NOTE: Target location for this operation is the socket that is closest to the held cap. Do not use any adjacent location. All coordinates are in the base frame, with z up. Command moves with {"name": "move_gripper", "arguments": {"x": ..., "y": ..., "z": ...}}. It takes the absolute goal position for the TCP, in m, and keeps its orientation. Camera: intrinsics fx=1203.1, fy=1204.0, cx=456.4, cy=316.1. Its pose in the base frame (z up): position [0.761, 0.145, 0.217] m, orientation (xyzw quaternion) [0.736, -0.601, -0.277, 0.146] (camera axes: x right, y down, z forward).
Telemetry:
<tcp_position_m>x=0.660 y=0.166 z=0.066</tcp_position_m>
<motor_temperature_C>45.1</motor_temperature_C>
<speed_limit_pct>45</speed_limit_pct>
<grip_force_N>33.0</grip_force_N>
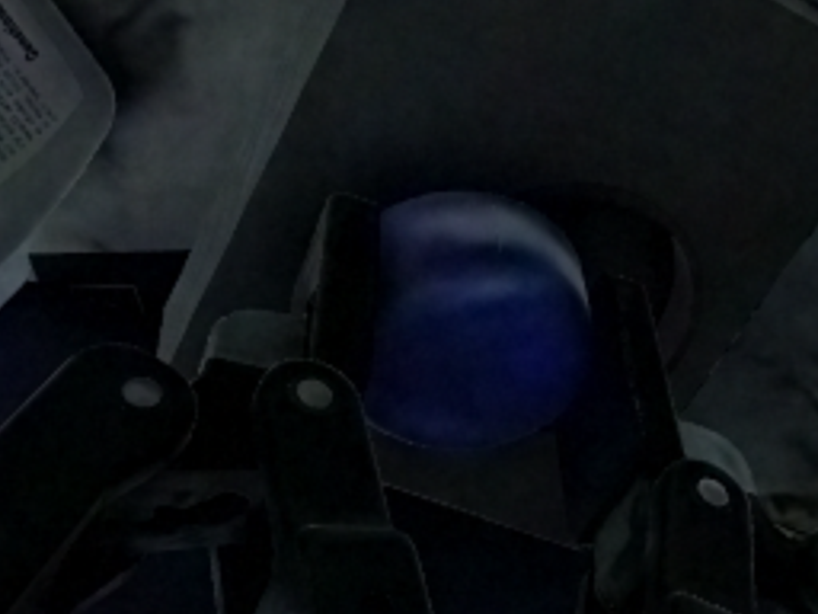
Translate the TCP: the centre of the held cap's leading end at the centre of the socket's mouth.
{"name": "move_gripper", "arguments": {"x": 0.652, "y": 0.150, "z": 0.054}}
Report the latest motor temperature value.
45.1 C
